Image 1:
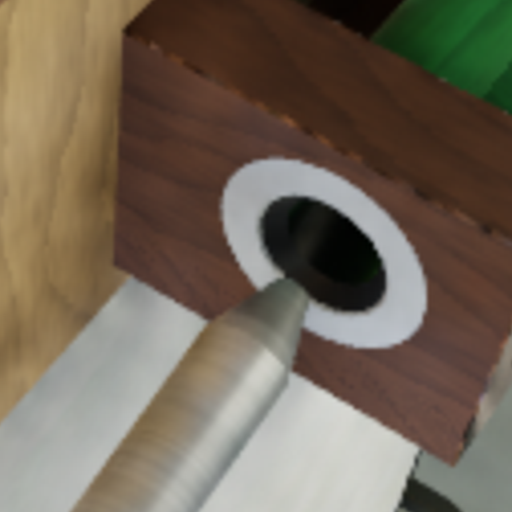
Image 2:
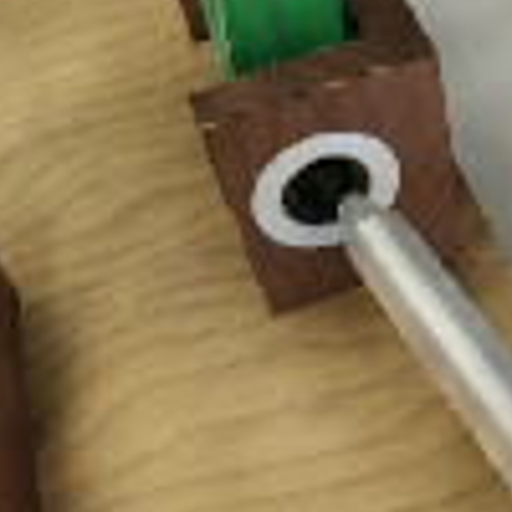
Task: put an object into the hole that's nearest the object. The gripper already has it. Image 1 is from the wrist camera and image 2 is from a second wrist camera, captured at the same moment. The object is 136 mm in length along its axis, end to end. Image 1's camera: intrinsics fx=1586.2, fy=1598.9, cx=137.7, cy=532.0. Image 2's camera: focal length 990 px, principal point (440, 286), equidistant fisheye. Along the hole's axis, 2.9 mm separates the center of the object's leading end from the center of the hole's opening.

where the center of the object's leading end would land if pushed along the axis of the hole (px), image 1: (310, 268)
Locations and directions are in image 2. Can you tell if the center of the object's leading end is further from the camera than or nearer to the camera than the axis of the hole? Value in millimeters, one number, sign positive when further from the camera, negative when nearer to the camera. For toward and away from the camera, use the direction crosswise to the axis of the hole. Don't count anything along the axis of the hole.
+1.1
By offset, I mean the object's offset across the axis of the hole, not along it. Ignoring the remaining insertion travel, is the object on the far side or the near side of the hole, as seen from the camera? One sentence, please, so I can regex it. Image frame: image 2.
It is on the far side.
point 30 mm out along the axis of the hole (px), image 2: (394, 358)
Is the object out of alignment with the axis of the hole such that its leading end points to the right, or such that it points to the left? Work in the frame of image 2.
left
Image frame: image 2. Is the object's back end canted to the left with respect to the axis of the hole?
no
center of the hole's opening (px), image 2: (326, 191)
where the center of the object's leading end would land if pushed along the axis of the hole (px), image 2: (345, 189)
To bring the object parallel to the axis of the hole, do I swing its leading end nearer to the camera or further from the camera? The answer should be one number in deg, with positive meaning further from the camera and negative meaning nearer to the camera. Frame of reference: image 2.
0
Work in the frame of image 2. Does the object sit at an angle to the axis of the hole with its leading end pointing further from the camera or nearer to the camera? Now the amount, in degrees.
0°
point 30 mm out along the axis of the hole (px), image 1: (124, 495)
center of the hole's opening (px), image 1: (322, 255)
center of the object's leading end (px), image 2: (350, 203)
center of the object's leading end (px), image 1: (293, 289)
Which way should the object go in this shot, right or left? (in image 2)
It should go left.
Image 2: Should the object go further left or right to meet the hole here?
left
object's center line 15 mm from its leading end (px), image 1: (200, 420)
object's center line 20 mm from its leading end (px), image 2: (421, 298)
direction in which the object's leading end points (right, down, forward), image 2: [-0.50, -0.64, 0.58]
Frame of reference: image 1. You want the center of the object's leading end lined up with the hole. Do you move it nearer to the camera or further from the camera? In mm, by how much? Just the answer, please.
2.7 mm nearer
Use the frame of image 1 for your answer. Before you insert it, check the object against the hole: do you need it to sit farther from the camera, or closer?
Closer
